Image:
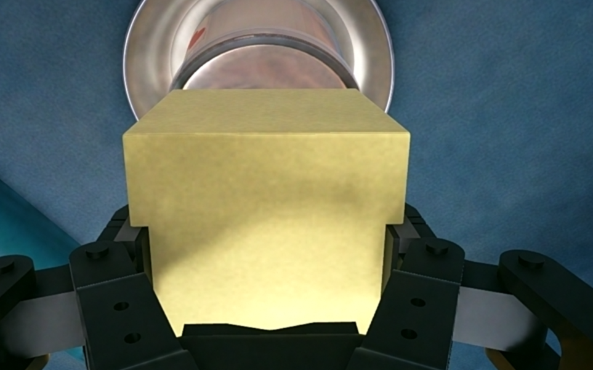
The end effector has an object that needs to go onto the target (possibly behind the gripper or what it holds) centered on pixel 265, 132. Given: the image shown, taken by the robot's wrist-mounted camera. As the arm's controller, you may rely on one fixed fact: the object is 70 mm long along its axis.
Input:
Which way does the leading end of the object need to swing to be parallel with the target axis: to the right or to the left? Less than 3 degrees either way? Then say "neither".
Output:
neither

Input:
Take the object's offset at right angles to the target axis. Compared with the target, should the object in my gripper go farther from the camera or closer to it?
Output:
It should go closer to the camera.

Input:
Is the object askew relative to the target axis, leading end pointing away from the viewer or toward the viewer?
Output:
away

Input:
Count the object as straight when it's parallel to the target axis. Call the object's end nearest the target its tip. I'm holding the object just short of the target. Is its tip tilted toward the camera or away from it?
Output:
Away from the camera.
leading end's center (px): (265, 177)
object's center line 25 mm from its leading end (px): (266, 200)
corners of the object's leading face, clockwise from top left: (172, 89), (357, 88), (349, 256), (182, 258)
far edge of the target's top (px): (266, 210)
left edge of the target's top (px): (163, 133)
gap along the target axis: 16.4 mm
